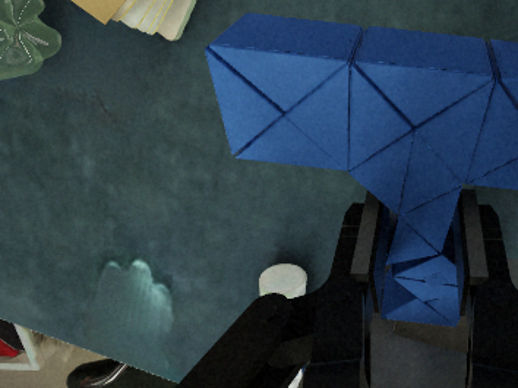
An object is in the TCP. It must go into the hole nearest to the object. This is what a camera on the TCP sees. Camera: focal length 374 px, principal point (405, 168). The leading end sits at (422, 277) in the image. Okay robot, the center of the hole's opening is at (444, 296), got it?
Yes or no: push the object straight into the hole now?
No. Swing the object's back end 6° to the far side, pivoting on its leading end. Twist it 8° clockwise, as seen from its back end. Shift the object 12 mm right. Then slide it straight in.
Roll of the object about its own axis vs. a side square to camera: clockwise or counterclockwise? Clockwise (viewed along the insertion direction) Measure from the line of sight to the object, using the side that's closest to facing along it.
counterclockwise
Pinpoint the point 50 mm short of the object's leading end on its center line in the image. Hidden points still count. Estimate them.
(438, 206)
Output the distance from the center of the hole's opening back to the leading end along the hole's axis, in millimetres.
7 mm
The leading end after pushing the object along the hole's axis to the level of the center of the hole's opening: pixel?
(420, 286)
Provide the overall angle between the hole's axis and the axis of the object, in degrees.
6°
